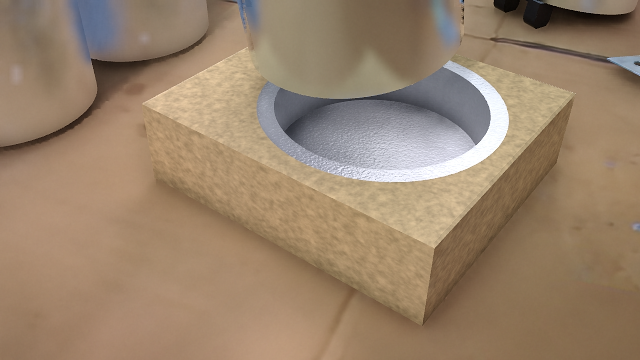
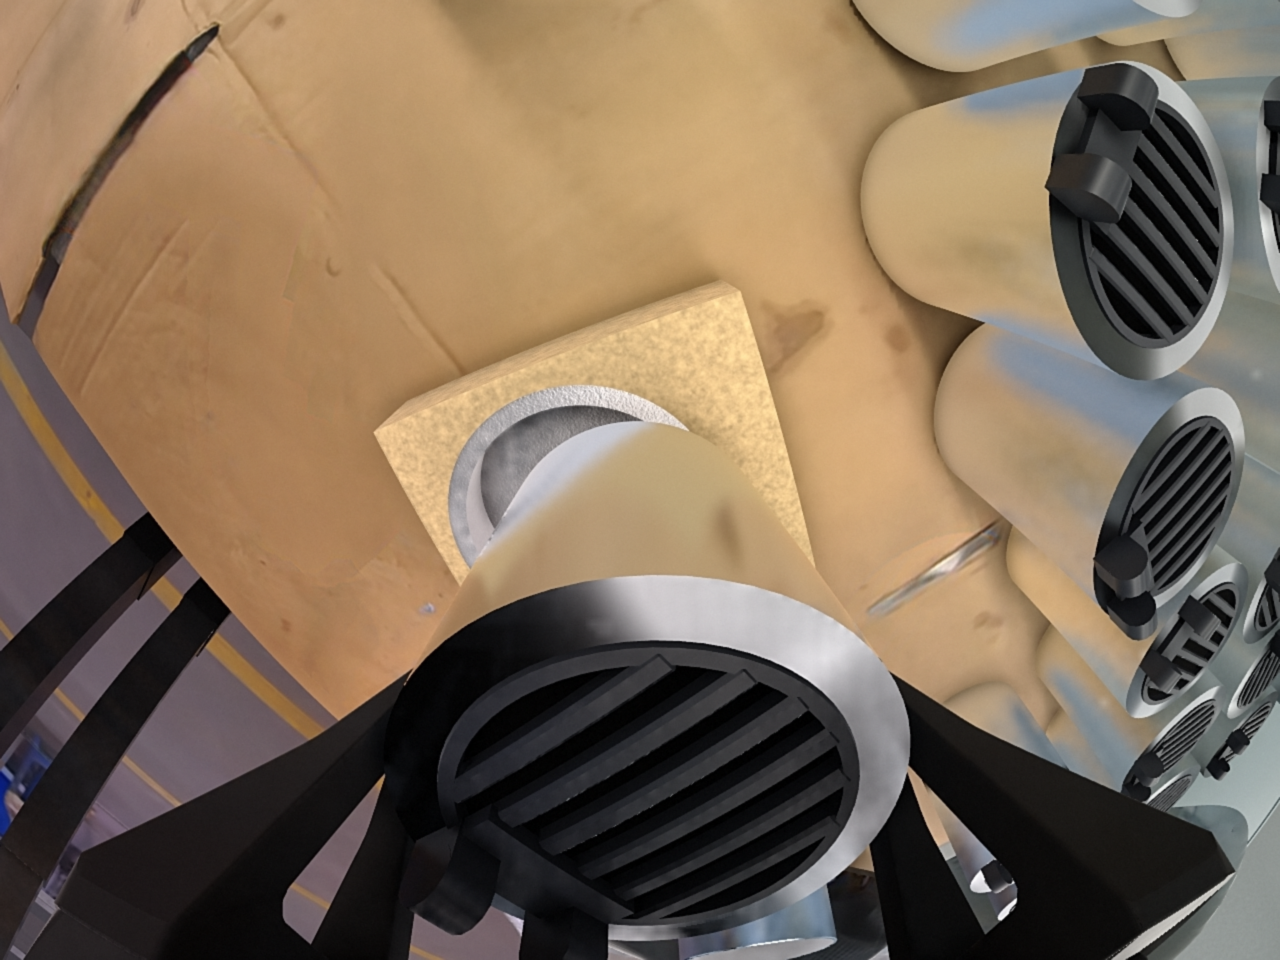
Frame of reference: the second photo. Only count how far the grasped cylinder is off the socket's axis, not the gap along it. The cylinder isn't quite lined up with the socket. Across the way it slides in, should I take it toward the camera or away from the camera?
away
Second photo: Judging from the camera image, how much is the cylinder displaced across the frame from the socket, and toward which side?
18.2 mm toward the right
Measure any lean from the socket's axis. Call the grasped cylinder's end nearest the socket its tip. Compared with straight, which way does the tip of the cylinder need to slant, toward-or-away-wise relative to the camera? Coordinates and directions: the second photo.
Toward the camera
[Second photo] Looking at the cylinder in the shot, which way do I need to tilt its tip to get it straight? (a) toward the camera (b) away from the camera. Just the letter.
a
